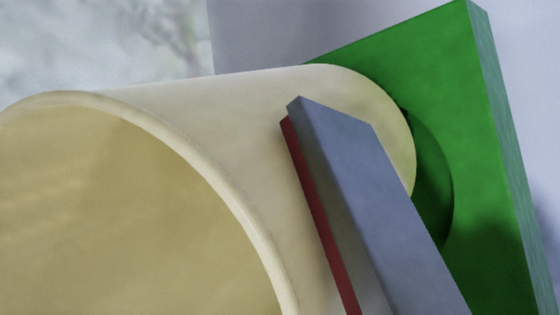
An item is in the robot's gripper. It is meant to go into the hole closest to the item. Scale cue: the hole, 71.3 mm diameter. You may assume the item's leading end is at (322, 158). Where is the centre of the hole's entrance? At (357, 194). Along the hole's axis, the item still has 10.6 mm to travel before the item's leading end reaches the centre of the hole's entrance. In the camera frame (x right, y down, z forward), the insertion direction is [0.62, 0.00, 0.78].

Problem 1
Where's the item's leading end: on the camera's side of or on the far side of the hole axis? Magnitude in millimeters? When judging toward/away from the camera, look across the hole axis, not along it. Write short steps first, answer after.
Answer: Leading end at (322, 158), hole at (357, 194)
Gap along the axis ≈ 10.6 mm
Pushed straight in, it lands at (338, 157)
Its miss has a component of 17.1 px away from the camera
Scale that way ≈ 2.3 px/mm
Offset = 17.1 / 2.3 = 7.4 mm
=> Far side, 7.4 mm
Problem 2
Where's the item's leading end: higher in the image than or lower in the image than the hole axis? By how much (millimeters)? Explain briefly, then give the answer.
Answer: Leading end at (322, 158), hole at (357, 194)
Gap along the axis ≈ 10.6 mm
Pushed straight in, it lands at (338, 157)
Its miss has a component of 38.2 px up in the image
Scale that way ≈ 2.68 px/mm
Offset = 38.2 / 2.68 = 14.3 mm
=> Higher, 14.3 mm
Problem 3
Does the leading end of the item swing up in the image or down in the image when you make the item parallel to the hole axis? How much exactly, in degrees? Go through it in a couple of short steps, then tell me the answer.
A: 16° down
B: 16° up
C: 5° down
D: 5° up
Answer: Leading end at (322, 158)
50 mm back along its center line: (253, 206)
If it were straight, that would be at (223, 159)
The difference has a component of 49.2 px down in the image
At about 3.56 px/mm, that's 49.2 / 3.56 = 13.8 mm
Its rear end leans asin(13.8 / 50) = 16° that way, so its leading end points up in the image
=> A
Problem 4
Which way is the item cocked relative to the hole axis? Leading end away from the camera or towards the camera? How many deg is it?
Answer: Away, 9°
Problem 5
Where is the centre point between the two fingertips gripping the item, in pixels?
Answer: (201, 220)
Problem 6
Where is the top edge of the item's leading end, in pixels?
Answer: (304, 64)
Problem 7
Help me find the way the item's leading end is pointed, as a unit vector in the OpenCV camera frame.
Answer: [0.45, -0.27, 0.85]
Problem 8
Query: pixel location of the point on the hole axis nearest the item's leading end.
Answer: (342, 196)
